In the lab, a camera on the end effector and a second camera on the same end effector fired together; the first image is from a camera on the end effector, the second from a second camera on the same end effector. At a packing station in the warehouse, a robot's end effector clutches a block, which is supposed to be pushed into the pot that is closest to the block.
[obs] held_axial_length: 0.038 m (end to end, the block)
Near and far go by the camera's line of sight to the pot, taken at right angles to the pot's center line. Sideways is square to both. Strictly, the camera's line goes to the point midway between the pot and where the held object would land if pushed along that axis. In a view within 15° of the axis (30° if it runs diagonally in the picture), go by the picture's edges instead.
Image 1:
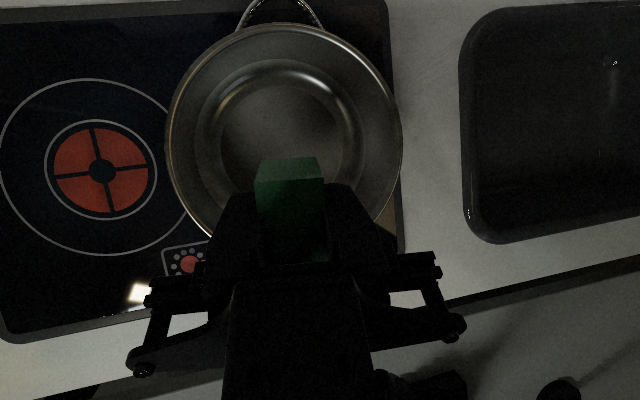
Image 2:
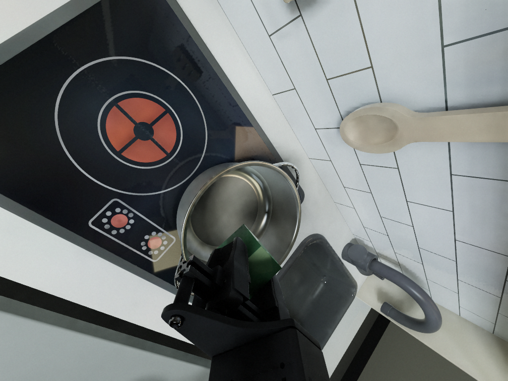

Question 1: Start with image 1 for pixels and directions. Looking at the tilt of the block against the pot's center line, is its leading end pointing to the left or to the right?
Right

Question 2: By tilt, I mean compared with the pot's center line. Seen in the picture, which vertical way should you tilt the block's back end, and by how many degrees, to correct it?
Up, 9.5°

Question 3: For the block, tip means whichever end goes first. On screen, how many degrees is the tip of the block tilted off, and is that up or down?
9.5°, up

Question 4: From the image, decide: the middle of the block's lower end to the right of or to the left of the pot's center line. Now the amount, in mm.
Left, 2 mm

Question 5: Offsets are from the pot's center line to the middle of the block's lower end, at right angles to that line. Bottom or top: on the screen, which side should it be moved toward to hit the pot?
top
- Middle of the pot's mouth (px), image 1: (292, 151)
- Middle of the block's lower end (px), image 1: (292, 193)
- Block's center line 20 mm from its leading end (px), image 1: (292, 208)
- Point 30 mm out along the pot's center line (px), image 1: (301, 153)
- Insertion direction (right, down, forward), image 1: [-0.20, -0.17, 0.96]
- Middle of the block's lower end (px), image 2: (236, 248)
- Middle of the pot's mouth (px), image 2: (251, 229)
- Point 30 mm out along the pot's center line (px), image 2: (271, 243)
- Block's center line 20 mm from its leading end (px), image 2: (244, 261)
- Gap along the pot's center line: 6 mm
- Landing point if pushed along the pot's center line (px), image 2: (233, 245)
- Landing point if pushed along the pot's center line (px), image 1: (290, 191)

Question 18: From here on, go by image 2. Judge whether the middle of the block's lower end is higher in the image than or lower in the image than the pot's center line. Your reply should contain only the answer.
Lower
